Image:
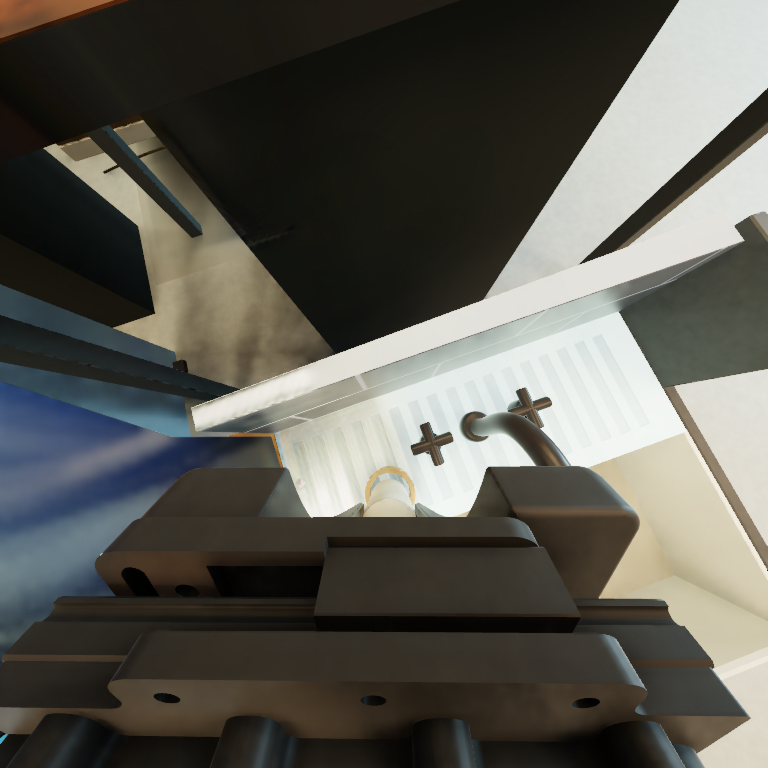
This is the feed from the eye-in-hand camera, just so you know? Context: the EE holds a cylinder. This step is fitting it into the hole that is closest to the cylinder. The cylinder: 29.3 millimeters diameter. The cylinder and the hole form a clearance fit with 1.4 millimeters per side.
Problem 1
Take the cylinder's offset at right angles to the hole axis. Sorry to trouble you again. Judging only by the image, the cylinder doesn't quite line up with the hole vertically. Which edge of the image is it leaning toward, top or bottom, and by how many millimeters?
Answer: Bottom, 3 mm
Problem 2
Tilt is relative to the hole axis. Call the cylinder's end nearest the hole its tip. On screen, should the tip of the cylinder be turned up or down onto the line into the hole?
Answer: up
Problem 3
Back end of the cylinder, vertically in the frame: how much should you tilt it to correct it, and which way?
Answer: 3°, down
